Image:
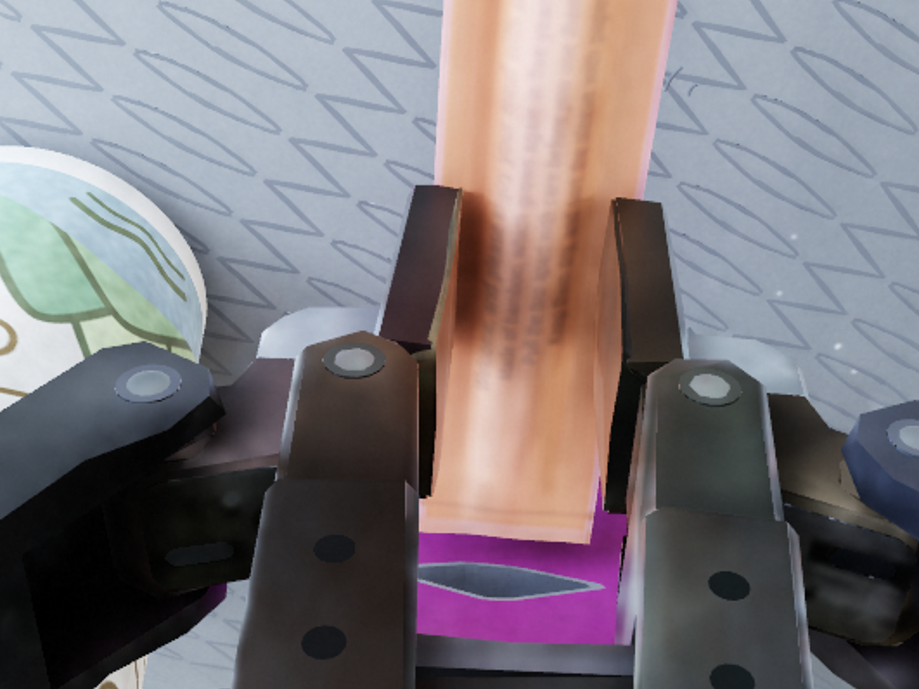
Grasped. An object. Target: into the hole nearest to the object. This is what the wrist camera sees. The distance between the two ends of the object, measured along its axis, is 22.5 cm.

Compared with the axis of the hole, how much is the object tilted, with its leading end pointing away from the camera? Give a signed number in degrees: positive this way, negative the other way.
-2
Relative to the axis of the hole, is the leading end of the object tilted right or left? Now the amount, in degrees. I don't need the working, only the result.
0°
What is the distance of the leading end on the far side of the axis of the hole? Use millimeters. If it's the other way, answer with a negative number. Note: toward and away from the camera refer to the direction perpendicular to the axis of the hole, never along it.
2
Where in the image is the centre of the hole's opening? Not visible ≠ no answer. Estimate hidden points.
(499, 582)
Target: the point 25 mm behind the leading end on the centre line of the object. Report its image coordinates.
(516, 409)
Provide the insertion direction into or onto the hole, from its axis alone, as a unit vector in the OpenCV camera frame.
[-0.06, 0.78, 0.62]
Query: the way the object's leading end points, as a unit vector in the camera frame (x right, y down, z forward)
[-0.06, 0.80, 0.60]
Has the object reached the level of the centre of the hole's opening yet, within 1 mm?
no
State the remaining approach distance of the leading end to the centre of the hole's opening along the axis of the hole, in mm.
8 mm
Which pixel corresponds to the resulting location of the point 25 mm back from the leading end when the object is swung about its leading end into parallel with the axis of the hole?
(516, 413)
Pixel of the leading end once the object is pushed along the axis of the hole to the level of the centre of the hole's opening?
(499, 574)
